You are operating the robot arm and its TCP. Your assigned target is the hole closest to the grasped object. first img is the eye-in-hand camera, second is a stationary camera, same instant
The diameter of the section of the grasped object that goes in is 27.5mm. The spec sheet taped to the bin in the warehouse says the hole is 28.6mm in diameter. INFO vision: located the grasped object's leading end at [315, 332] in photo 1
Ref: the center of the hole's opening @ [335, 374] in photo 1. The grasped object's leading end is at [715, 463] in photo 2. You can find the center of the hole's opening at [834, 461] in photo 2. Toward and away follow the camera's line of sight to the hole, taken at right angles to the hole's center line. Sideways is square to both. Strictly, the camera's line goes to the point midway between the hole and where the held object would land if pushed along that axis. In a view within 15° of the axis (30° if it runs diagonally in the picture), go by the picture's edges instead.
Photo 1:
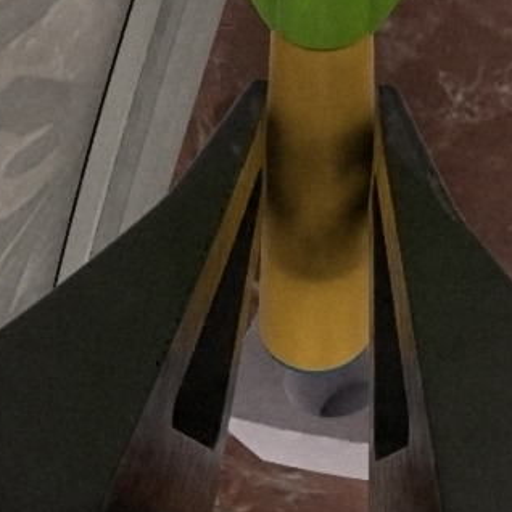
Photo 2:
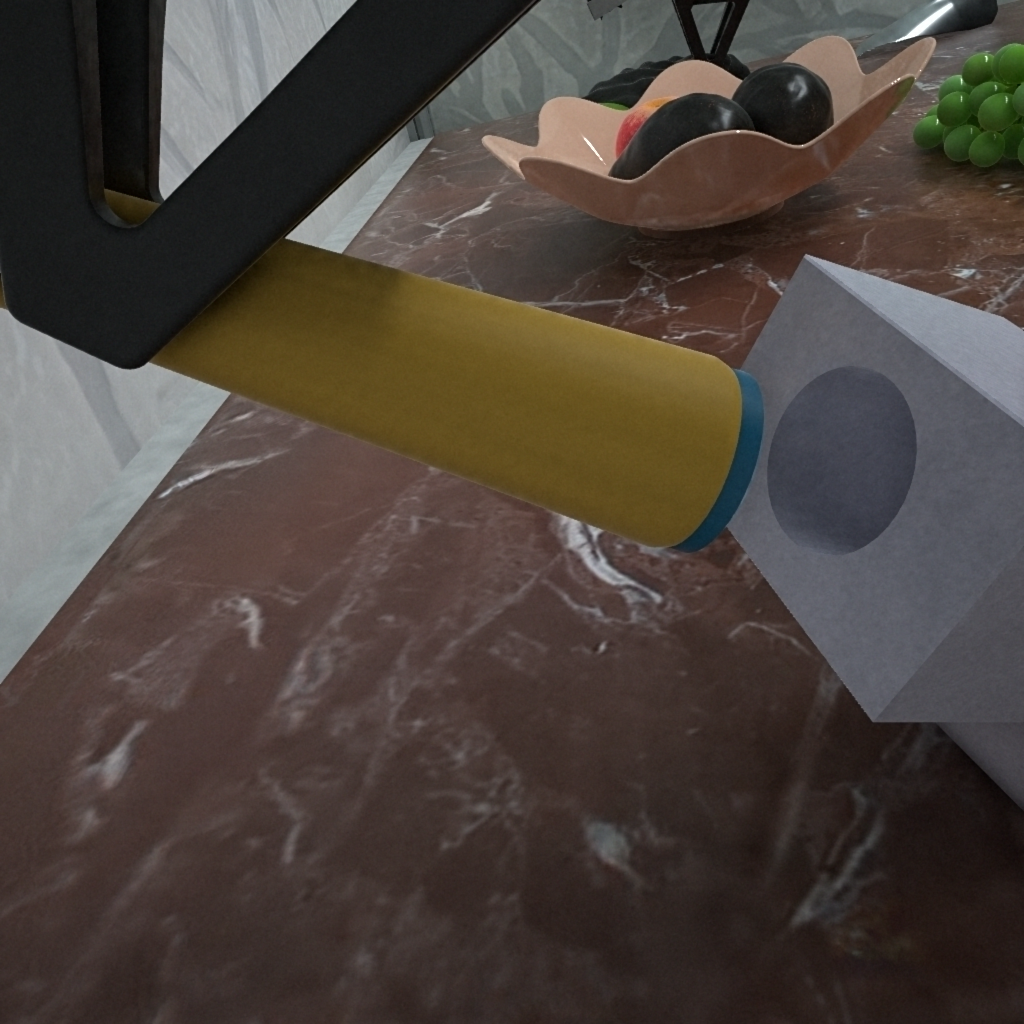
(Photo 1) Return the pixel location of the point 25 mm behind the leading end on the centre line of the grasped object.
[316, 290]
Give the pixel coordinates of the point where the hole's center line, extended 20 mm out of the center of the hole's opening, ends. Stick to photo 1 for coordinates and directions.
[316, 345]
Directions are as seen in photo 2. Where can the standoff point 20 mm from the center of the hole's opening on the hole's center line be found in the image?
[731, 442]
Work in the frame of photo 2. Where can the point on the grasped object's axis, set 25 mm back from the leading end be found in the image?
[551, 410]
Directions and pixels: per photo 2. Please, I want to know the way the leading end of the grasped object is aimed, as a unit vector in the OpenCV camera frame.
[0.93, 0.27, 0.24]
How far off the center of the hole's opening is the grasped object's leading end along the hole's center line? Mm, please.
21 mm
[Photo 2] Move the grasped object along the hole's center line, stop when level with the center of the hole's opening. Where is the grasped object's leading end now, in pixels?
[827, 482]
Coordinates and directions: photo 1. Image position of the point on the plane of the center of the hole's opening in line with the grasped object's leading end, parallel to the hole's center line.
[334, 364]
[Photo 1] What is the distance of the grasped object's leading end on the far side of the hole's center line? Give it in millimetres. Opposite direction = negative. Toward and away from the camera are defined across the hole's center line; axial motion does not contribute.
3
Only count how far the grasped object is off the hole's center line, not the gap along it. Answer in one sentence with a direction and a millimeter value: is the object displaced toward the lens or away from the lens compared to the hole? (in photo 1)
It is displaced 3 mm away from the lens.
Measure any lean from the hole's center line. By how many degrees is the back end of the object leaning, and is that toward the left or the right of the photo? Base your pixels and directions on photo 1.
11°, toward the right.
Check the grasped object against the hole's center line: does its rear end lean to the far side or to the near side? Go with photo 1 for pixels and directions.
Near side
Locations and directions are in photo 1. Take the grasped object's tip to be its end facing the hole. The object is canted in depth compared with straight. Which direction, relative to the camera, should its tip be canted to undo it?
Toward the camera
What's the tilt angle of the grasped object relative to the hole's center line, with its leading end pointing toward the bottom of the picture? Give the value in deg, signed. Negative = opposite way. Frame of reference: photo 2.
7
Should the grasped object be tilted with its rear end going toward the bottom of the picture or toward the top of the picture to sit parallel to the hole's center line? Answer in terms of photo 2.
Down
